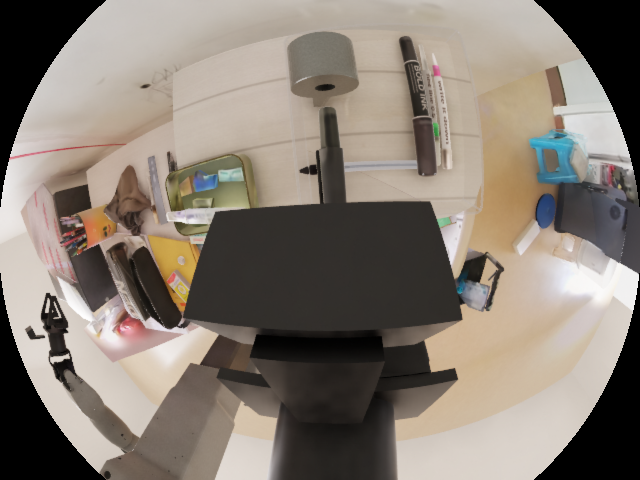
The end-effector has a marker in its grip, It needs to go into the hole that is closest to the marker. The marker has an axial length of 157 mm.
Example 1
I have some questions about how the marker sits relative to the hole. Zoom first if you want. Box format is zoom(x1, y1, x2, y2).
zoom(260, 60, 380, 180)
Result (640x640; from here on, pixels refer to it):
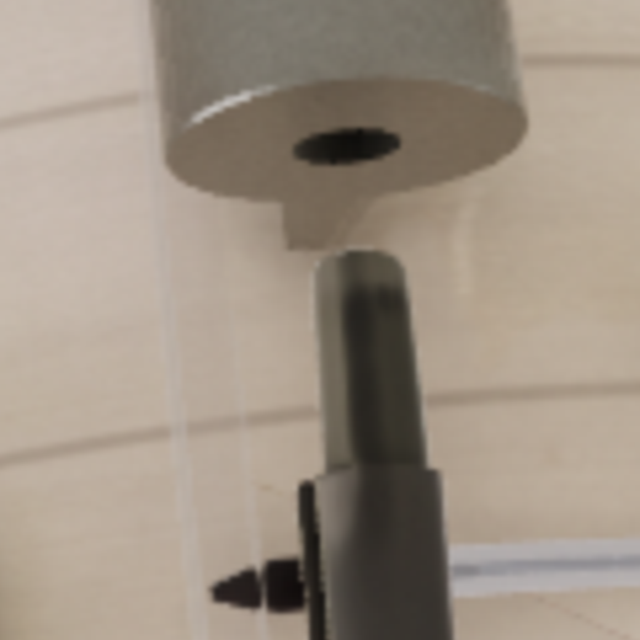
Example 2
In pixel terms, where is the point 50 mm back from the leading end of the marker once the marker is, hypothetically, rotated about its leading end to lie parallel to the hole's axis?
(394, 609)
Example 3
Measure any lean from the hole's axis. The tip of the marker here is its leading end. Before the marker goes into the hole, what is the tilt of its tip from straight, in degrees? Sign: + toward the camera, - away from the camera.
-6°
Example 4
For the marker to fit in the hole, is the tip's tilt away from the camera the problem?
Yes
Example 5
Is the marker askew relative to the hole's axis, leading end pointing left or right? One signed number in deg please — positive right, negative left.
1
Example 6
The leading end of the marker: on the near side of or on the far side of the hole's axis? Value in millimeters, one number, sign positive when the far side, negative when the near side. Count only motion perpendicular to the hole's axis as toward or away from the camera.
7
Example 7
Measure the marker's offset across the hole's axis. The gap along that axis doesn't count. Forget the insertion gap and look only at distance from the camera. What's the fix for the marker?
Move it toward the camera.
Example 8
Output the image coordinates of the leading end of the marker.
(356, 257)
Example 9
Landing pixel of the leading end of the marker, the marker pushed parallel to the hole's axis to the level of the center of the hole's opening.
(345, 164)
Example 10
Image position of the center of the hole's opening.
(346, 147)
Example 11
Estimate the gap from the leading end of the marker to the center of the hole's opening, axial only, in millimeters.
14 mm
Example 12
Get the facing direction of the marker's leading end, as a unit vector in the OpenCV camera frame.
[-0.08, -0.97, -0.21]
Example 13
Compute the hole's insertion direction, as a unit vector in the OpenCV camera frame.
[-0.10, -0.94, -0.31]
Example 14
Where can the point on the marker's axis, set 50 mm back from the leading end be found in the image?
(388, 609)
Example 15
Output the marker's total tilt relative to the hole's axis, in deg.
6°
